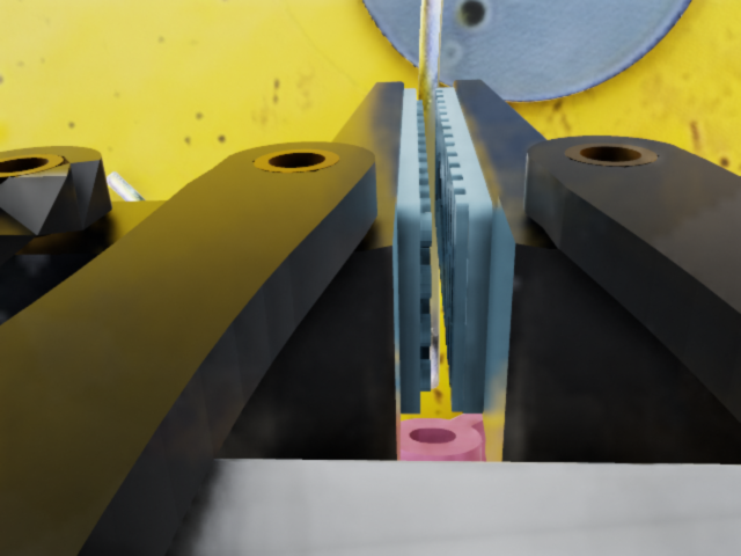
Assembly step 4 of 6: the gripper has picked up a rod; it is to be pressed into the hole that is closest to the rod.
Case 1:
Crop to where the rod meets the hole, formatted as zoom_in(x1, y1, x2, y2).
zoom_in(300, 220, 580, 500)
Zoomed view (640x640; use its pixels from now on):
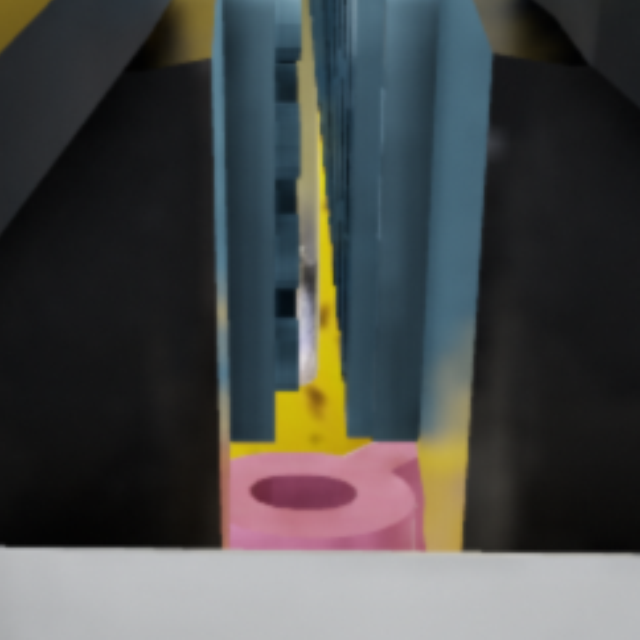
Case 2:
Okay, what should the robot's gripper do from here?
Swing the rod's back end 16° further from the camera, pivoting on its leading end. Shift the rod 4 mm nearer to the camera. Then guide it straight in.
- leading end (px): (298, 377)
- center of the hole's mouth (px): (303, 491)
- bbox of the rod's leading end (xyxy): [279, 366, 317, 388]
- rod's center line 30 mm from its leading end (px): (304, 58)
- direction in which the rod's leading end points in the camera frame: [0.02, 0.91, 0.42]
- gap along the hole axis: 9 mm
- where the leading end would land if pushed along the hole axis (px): (295, 474)
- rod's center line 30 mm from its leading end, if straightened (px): (306, 34)
